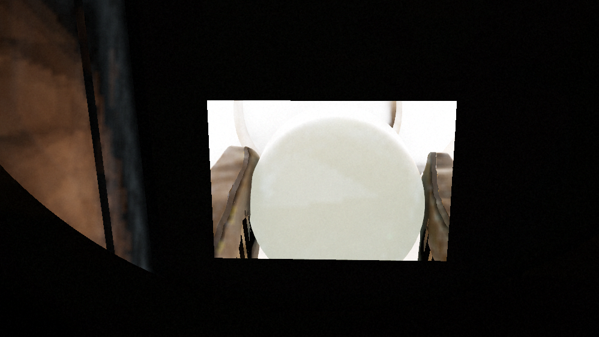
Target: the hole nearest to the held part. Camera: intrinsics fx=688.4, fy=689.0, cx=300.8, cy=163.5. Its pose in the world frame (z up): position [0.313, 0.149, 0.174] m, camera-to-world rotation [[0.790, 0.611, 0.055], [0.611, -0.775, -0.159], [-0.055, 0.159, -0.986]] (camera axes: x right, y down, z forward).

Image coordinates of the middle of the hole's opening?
x=317, y=111
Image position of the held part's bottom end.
x=335, y=183
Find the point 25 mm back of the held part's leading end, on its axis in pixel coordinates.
x=336, y=211
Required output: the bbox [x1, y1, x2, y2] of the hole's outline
[233, 25, 402, 194]
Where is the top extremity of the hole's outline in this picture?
x=317, y=25
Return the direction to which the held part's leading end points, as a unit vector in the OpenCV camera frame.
[0.04, -0.17, 0.98]
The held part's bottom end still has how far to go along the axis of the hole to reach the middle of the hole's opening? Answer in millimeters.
Unclear from nearly end-on: probably 1 to 17 mm. A side view would help.
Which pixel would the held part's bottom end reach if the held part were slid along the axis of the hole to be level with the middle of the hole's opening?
x=335, y=179
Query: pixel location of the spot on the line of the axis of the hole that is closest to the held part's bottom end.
x=316, y=113
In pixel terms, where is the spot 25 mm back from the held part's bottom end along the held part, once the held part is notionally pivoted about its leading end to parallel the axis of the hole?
x=334, y=210
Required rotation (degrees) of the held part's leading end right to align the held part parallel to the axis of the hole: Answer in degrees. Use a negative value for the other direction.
1
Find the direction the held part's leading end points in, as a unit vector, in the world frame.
[-0.02, 0.00, -1.00]
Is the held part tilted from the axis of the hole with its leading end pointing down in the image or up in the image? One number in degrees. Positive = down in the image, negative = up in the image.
-1
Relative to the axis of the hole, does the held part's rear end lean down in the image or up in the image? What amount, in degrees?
Down, 1°
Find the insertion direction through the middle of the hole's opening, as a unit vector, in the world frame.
[0.00, 0.00, -1.00]
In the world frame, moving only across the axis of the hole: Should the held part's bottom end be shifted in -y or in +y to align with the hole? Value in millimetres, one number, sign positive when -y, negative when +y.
-9
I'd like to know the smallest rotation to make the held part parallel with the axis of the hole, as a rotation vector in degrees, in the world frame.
[0, -1, 0]
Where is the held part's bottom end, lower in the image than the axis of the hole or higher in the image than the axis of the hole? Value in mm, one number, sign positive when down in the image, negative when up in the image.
15
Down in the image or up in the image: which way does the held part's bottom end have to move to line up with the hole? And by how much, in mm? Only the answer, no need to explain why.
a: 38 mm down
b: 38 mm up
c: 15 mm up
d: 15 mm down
c
